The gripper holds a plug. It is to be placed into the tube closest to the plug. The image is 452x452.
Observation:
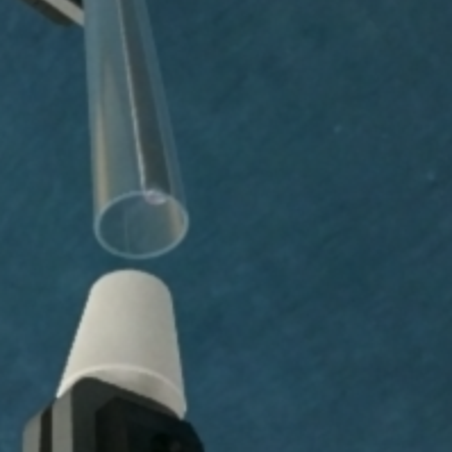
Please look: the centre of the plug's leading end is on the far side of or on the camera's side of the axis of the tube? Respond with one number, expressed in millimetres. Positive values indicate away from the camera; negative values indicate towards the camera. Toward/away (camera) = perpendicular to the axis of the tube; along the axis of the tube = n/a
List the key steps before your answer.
Leading end at [130, 297], tube at [142, 227]
Gap along the axis ≈ 27.4 mm
Pushed straight in, it lands at [122, 198]
Its miss has a component of 30.4 px towards the camera
Scale that way ≈ 3.36 px/mm
Offset = 30.4 / 3.36 = 9.0 mm
Answer: -9.0
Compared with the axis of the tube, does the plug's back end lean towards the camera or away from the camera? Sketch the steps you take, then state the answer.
Leading end at [130, 297]
20 mm back along its center line: [123, 381]
If it were straight, that would be at [137, 388]
The difference has a component of 6.9 px towards the camera
At about 3.25 px/mm, that's 6.9 / 3.25 = 2.1 mm
Its back end leans asin(2.1 / 20) = 6° that way, so its leading end points away from the camera
Answer: towards
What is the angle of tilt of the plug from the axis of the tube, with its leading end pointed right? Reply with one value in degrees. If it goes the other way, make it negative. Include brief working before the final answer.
Leading end at [130, 297]
20 mm back along its center line: [123, 381]
If it were straight, that would be at [137, 388]
The difference has a component of 13.2 px left
At about 5.99 px/mm, that's 13.2 / 5.99 = 2.2 mm
Its back end leans asin(2.2 / 20) = 6° that way, so its leading end points right
Answer: 6
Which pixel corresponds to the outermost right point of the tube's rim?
[184, 223]
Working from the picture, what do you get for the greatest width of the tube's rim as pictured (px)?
84 px
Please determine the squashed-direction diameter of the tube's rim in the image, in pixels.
60 px
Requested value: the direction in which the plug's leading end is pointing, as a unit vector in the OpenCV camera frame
[0.15, -0.62, 0.77]
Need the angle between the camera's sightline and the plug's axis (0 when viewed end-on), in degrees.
44°
